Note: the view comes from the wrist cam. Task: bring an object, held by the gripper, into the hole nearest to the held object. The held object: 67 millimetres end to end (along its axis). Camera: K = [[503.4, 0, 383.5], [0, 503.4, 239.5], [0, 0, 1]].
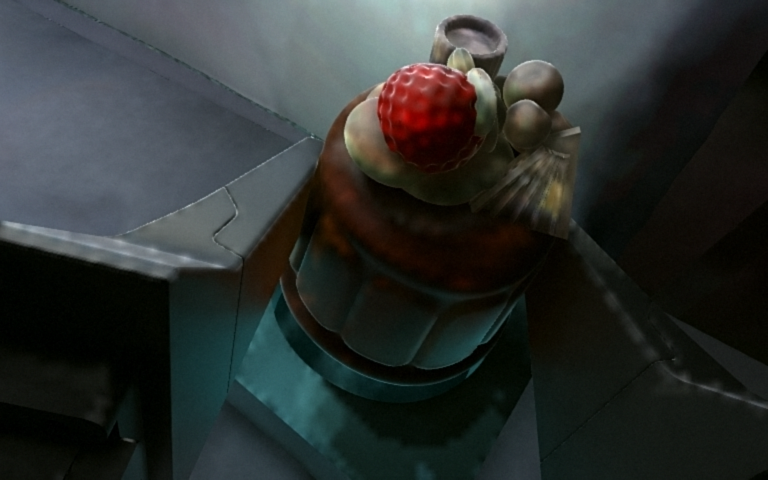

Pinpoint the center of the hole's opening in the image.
(390, 287)
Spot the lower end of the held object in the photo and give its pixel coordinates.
(399, 272)
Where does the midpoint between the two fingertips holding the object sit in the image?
(422, 189)
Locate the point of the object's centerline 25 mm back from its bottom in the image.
(427, 218)
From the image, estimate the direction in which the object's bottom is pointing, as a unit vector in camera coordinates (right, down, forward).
[-0.24, 0.55, 0.80]
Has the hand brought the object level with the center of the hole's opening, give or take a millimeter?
No
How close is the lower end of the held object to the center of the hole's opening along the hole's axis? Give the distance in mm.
8.0 mm
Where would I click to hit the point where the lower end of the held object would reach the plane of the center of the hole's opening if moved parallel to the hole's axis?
(393, 287)
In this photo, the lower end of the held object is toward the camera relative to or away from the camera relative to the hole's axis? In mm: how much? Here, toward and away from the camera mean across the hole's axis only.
Away, 0.5 mm
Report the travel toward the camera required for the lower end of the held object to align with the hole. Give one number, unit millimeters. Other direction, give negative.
+0.5
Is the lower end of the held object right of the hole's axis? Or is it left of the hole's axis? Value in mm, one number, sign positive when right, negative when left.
+0.8
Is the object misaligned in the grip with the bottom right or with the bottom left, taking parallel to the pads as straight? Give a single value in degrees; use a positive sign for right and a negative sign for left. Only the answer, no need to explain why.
0
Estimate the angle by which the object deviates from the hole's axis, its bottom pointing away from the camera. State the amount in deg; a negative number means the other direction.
0
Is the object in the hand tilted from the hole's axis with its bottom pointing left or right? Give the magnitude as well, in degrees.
Left, 4°
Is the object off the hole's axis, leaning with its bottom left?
Yes
